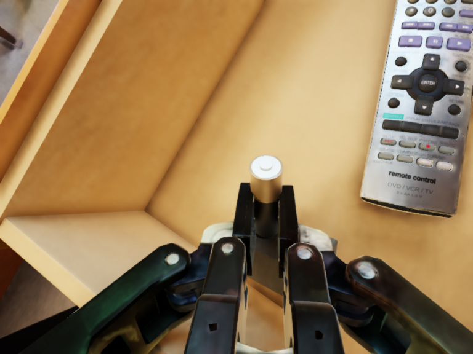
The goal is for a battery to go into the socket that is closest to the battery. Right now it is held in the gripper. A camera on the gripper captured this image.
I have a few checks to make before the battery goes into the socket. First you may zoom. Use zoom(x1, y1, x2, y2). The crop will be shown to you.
zoom(200, 130, 360, 290)
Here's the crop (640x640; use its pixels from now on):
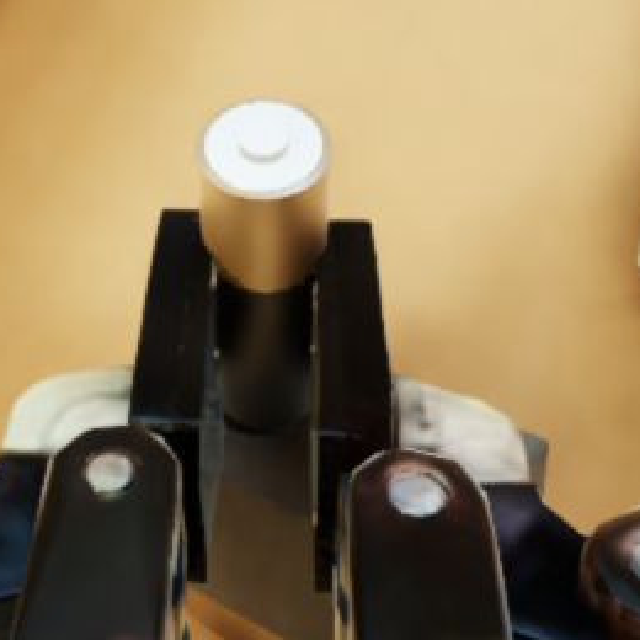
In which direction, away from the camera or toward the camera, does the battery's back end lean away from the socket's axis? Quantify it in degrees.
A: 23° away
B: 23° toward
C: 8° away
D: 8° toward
B
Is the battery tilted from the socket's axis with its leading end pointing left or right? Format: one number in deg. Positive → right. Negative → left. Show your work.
Leading end at (266, 383)
30 mm back along its center line: (264, 249)
If it were straight, that would be at (261, 184)
The difference has a component of 1.6 px right
At about 8.51 px/mm, that's 1.6 / 8.51 = 0.2 mm
Its back end leans asin(0.2 / 30) = 0° that way
=> 0
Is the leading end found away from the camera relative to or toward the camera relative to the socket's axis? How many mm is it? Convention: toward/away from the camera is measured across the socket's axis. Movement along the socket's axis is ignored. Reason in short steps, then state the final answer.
Leading end at (266, 383), socket at (264, 399)
Gap along the axis ≈ 2.9 mm
Pushed straight in, it lands at (266, 400)
Its miss has a component of 1.2 px toward the camera
Scale that way ≈ 4.63 px/mm
Offset = 1.2 / 4.63 = 0.3 mm
=> 0.3 mm toward
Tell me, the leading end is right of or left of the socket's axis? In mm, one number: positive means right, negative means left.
+0.3
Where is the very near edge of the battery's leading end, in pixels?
(267, 430)
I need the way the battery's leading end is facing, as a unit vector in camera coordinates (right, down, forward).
[0.08, 0.64, 0.76]
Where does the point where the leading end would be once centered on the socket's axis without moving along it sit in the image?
(263, 382)
